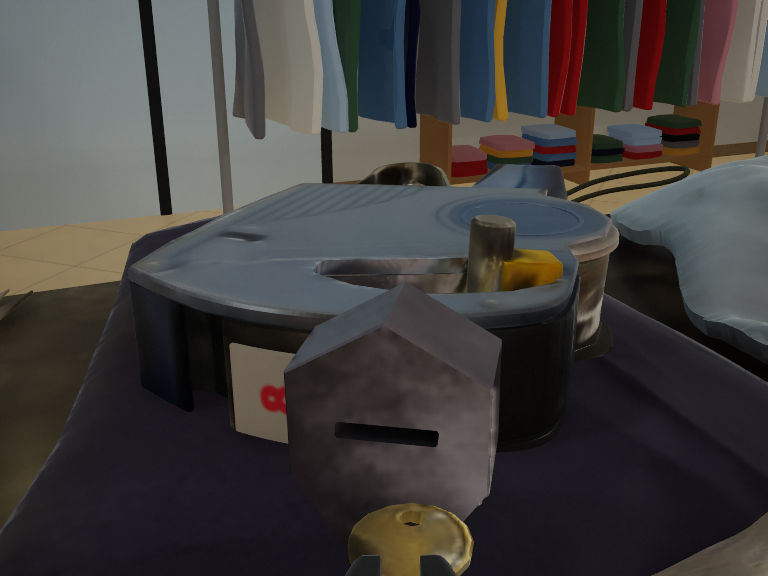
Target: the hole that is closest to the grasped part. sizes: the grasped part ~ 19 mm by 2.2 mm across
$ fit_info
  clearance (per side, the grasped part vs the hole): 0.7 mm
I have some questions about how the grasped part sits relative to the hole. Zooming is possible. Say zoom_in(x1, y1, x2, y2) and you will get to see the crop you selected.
zoom_in(240, 196, 620, 576)
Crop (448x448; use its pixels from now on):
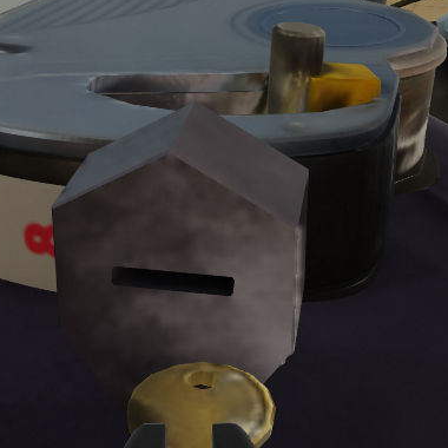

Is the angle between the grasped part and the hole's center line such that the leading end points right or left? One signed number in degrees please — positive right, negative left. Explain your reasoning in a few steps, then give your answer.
Leading end at (200, 366)
10 mm back along its center line: (198, 415)
If it were straight, that would be at (186, 413)
The difference has a component of 12.5 px right
At about 7.94 px/mm, that's 12.5 / 7.94 = 1.6 mm
Its tail end leans asin(1.6 / 10) = 9° that way, so its leading end points left
Answer: -9

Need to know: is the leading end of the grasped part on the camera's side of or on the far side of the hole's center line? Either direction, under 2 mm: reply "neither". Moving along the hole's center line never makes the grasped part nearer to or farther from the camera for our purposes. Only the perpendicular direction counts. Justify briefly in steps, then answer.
Leading end at (200, 366), hole at (171, 281)
Gap along the axis ≈ 24.5 mm
Pushed straight in, it lands at (227, 275)
Its miss has a component of 24.1 px towards the camera
Scale that way ≈ 5.33 px/mm
Offset = 24.1 / 5.33 = 4.5 mm
Answer: camera's side
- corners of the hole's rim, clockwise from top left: (110, 265), (234, 277), (234, 296), (111, 284)
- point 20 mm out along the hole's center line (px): (143, 352)
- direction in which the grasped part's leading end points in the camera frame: [0.05, -0.36, 0.93]
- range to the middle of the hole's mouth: 16.0 cm
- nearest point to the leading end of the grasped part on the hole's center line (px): (135, 371)
